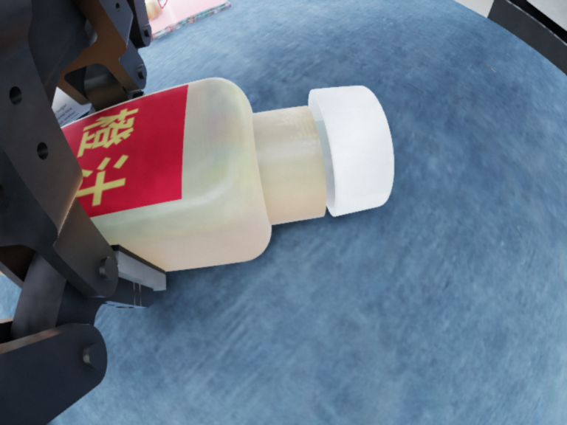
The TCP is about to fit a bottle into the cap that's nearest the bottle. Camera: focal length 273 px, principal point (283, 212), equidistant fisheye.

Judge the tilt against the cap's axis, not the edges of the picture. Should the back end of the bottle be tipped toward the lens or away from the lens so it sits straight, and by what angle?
Away from the lens, 2°
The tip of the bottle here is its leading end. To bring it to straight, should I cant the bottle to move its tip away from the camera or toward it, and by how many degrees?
Tip toward the camera, 2°
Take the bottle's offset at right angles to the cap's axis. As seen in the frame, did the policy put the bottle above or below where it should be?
Below
